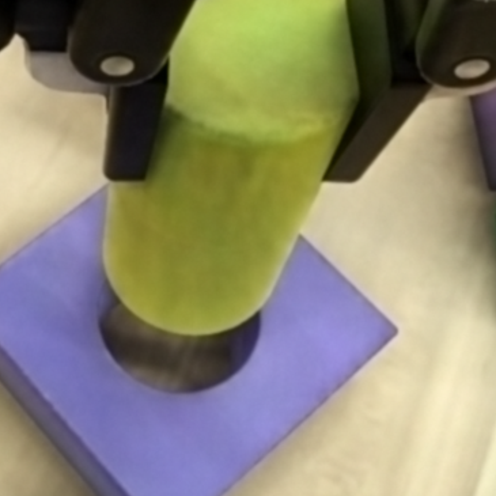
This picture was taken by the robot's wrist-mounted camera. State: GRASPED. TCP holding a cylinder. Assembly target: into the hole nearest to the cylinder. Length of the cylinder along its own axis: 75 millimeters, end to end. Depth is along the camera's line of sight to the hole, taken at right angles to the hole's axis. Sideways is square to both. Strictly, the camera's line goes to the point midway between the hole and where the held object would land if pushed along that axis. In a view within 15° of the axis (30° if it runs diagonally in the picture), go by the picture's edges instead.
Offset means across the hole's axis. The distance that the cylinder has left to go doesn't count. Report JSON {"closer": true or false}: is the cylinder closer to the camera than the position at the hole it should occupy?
{"closer": false}
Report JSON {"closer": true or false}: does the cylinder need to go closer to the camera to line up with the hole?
{"closer": true}
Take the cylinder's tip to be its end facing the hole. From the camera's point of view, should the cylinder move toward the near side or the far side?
Toward the near side.
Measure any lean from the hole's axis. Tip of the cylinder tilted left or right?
Right
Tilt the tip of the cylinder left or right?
Left
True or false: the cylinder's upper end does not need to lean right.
false
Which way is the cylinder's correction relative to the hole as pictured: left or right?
Right
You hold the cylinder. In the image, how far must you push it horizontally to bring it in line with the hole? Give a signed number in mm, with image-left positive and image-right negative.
-2.1 mm
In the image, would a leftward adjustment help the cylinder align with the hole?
No
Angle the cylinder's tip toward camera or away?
away
